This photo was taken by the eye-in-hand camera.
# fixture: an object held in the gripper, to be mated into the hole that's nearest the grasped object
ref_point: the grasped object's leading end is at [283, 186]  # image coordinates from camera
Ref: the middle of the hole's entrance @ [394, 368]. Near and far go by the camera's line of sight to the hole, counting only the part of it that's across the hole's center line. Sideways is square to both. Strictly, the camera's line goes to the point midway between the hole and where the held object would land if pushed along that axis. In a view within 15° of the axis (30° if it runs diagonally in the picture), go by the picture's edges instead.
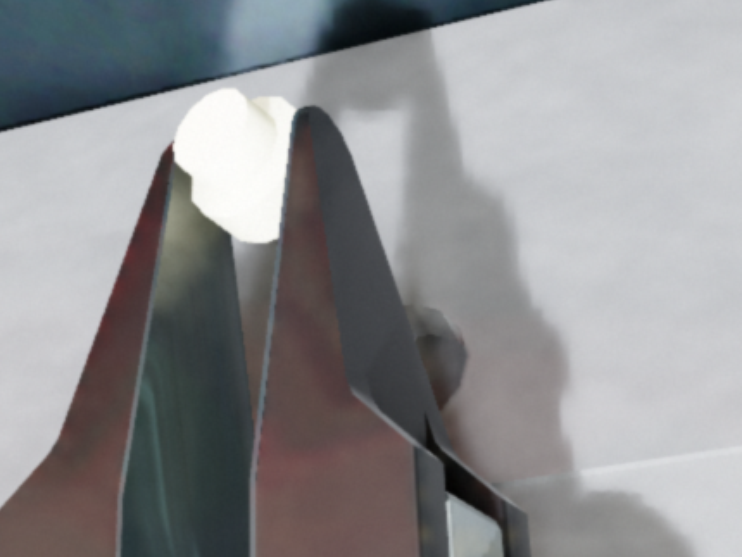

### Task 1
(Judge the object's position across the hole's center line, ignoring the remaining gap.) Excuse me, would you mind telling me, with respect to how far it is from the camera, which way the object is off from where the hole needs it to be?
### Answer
Too near the camera

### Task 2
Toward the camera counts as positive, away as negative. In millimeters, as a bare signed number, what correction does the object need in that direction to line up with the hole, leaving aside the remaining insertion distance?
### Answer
-5
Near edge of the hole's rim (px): [428, 420]
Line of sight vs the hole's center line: 39 degrees
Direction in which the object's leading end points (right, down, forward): [0.57, 0.52, 0.64]
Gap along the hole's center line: 35 mm
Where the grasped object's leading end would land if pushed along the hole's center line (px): [417, 397]
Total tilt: 15 degrees
